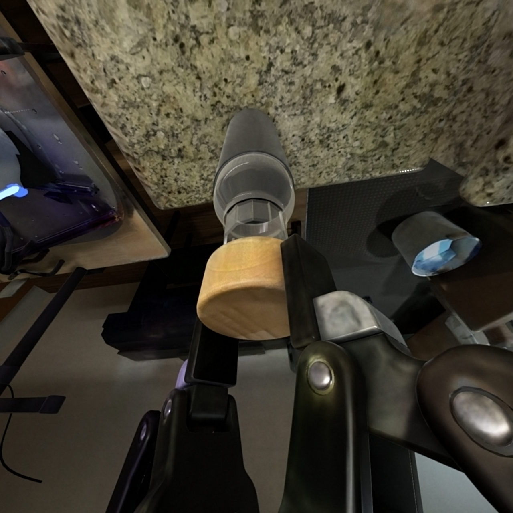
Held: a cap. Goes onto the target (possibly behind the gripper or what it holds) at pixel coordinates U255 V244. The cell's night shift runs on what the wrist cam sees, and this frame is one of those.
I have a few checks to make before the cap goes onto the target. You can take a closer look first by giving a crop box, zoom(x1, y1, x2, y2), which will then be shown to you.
zoom(120, 120, 360, 360)
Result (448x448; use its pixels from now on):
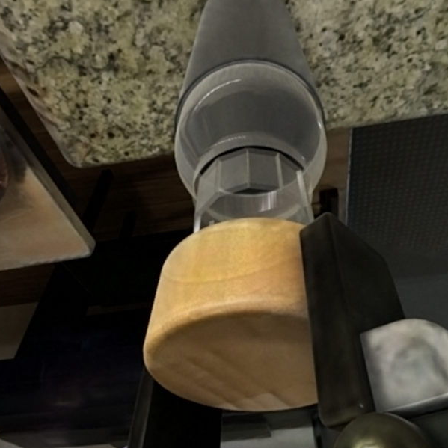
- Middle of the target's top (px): [253, 233]
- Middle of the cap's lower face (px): [257, 288]
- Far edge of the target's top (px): [255, 272]
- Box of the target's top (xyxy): [192, 183, 314, 272]
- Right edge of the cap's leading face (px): [351, 286]
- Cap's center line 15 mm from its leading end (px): [257, 338]
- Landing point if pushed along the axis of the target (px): [253, 207]
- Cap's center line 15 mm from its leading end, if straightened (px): [259, 339]
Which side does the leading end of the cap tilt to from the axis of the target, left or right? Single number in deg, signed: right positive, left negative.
1.5
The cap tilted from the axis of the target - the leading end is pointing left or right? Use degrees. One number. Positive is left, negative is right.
-1.5
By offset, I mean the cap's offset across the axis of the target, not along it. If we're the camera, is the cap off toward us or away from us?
toward us
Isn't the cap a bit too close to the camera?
Yes
